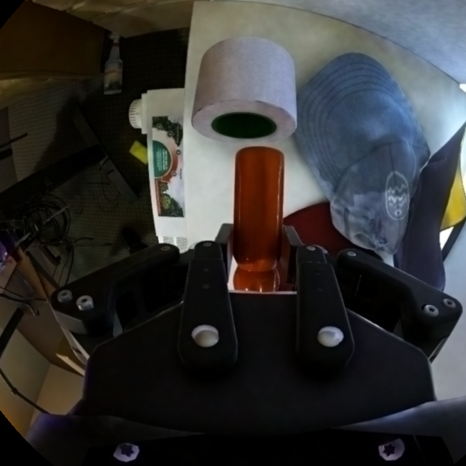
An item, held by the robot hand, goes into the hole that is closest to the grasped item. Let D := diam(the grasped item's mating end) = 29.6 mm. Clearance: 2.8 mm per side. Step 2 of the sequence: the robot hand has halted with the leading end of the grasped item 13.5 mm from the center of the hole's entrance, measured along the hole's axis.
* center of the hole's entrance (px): [243, 127]
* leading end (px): [260, 150]
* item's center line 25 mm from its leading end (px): [259, 191]
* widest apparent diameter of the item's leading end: 45 px
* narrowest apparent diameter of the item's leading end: 10 px
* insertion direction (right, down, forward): [0.04, -1.00, 0.01]
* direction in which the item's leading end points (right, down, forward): [0.03, -0.99, -0.10]
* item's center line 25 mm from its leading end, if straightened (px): [258, 190]
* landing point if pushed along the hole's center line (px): [260, 130]

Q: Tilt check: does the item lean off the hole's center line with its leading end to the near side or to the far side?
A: near side

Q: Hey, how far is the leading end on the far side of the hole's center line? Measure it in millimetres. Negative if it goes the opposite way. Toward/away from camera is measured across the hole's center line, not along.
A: 4
